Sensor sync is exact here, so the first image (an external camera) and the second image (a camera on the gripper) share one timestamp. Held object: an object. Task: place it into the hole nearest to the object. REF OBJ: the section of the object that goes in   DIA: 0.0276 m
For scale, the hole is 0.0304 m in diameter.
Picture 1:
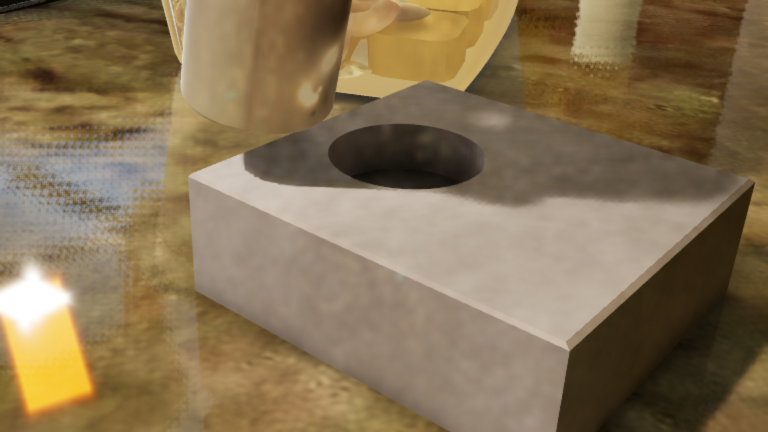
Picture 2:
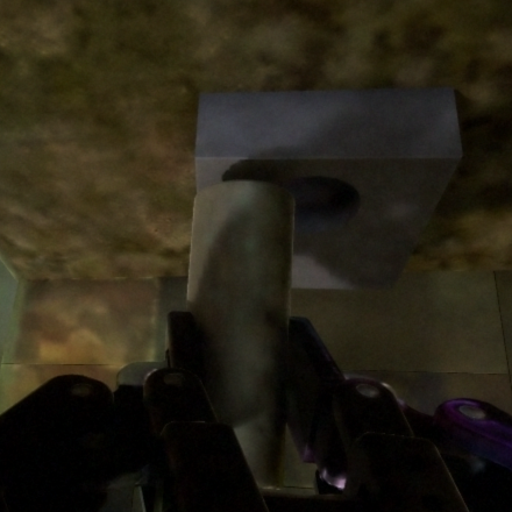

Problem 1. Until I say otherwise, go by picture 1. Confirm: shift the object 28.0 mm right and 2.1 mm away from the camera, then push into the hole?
Not yet. Tilt the object's back end 8° left and 9° away from the camera, pivoting on its leading end. Then make that move, and slide it straight in.
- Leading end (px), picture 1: (257, 95)
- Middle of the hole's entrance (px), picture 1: (407, 154)
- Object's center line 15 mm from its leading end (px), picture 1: (267, 19)
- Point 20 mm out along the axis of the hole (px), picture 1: (413, 53)
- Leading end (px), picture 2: (244, 200)
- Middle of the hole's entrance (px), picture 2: (308, 206)
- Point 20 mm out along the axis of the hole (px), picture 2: (309, 262)
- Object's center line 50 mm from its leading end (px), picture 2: (233, 376)
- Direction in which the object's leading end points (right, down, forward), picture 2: [0.09, -0.97, 0.21]
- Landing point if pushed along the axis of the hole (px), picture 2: (245, 166)
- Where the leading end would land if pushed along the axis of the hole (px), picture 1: (259, 155)
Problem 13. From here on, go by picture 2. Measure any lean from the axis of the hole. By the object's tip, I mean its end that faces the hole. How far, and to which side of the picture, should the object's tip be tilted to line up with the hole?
2° to the left
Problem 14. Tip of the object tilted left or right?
Right
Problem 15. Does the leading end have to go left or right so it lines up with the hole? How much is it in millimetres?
Right, 18.5 mm
